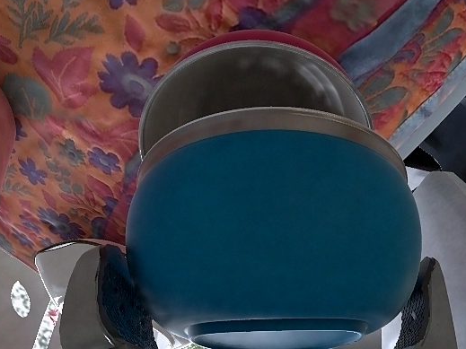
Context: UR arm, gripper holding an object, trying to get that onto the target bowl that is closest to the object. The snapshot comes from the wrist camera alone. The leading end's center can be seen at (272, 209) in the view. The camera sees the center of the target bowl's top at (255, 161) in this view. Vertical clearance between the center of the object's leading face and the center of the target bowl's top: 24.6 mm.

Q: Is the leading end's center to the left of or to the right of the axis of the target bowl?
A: right
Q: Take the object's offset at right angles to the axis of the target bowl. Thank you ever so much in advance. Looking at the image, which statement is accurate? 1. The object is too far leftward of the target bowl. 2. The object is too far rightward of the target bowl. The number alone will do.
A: 2
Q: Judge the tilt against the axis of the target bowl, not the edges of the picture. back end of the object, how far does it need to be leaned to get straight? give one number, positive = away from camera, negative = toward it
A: -14°
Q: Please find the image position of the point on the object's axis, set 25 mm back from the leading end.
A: (274, 258)
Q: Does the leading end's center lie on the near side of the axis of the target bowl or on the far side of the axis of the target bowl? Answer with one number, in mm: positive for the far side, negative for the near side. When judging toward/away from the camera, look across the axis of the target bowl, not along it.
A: 9
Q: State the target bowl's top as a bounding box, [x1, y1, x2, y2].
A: [138, 40, 376, 241]
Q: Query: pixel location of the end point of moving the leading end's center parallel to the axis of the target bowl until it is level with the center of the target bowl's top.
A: (271, 176)
